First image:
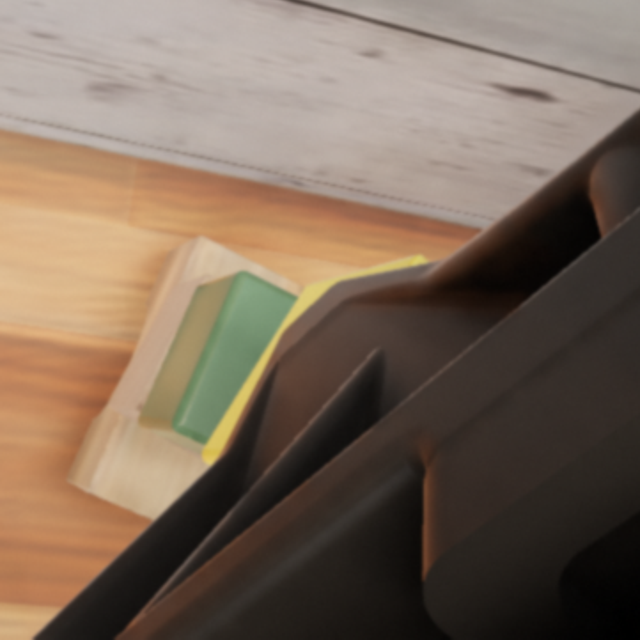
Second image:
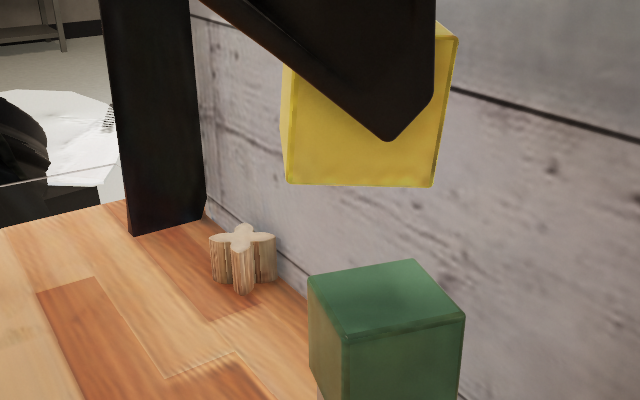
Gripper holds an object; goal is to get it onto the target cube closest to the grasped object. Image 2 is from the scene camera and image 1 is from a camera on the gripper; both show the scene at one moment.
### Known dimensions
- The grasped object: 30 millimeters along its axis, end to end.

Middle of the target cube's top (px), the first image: [279, 380]
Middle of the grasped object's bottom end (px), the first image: [331, 426]
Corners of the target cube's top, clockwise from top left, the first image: [241, 265], [380, 335], [319, 498], [170, 429]
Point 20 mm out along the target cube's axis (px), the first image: [323, 380]
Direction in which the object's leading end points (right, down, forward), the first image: [-0.42, 0.25, 0.87]
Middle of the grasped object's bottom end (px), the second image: [350, 157]
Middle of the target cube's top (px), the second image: [382, 292]
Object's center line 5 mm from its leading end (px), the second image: [352, 135]
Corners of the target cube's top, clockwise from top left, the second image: [305, 273], [414, 254], [469, 314], [342, 340]
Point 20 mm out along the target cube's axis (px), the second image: [384, 216]
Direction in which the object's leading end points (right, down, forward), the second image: [-0.08, 0.89, 0.45]
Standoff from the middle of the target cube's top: 34.1 mm
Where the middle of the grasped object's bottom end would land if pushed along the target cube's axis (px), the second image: [350, 294]
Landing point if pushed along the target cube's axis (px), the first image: [254, 418]
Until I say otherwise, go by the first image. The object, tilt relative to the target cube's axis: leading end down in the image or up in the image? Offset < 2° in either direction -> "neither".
Down
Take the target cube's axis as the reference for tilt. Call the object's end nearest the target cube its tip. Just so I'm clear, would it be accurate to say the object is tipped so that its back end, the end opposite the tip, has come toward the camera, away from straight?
No
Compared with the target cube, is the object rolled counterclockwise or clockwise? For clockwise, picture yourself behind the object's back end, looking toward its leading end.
Clockwise
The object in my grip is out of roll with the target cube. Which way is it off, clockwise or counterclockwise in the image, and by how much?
Clockwise, by 12°.
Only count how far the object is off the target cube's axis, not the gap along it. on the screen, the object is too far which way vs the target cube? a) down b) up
a
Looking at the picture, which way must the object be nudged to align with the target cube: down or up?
Up
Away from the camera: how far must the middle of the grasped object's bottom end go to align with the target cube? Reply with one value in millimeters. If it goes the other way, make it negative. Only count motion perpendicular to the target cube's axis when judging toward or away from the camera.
+4.3
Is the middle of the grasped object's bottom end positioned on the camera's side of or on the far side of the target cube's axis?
Camera's side
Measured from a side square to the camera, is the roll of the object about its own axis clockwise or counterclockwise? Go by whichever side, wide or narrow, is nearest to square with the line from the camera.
Clockwise
